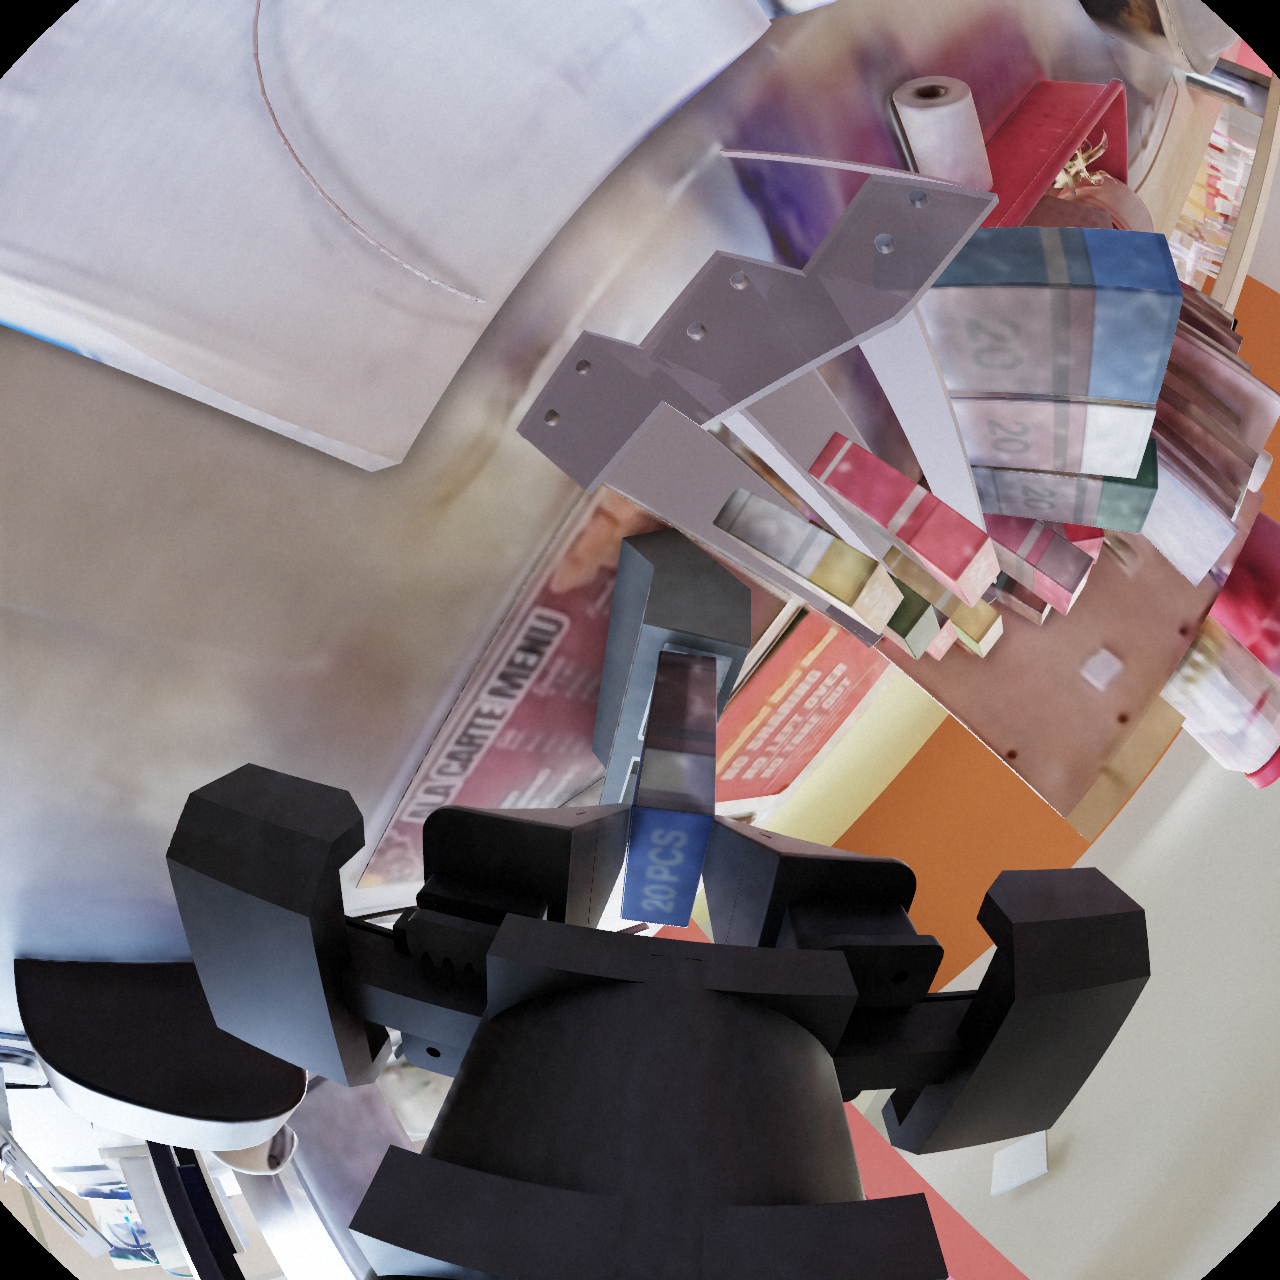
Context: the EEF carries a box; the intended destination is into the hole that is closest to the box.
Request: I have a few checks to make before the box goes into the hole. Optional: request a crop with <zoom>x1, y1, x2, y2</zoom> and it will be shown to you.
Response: <zoom>460, 430, 950, 920</zoom>
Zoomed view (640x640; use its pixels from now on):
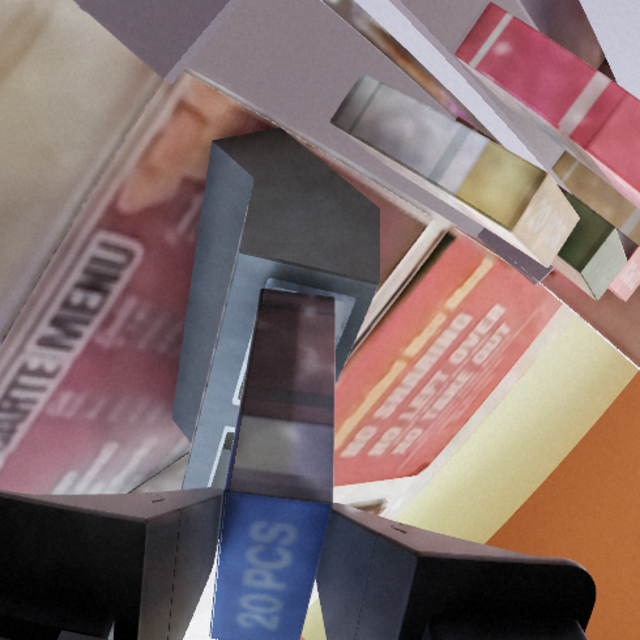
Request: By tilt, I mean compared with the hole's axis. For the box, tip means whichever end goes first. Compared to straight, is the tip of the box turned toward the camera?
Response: No
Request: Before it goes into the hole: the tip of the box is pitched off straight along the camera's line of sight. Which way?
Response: Away from the lens
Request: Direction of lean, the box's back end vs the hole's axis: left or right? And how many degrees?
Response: right, 1°
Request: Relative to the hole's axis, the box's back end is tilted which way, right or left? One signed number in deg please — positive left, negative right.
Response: -1
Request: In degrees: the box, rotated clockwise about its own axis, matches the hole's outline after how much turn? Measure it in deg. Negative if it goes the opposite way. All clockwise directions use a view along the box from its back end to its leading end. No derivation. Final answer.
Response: +7
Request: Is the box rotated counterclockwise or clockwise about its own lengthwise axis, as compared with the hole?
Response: counterclockwise
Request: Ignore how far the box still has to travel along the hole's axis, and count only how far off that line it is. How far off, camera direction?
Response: 3.3 mm too close to the camera.
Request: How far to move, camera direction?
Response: 3.3 mm away from the camera.
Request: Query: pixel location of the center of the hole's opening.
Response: [289, 355]
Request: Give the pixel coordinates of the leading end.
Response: [287, 367]
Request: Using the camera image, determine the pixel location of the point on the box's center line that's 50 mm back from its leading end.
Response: [276, 476]
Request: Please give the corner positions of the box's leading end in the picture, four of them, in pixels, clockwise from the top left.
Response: [260, 287], [335, 296], [310, 438], [243, 429]
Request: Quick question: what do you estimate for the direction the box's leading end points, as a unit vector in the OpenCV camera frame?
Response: [0.11, -0.46, 0.88]
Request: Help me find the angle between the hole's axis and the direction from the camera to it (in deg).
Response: 48°
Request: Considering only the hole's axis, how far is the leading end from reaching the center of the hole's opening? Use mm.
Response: 8.0 mm
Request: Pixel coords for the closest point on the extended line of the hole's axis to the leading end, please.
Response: [286, 374]
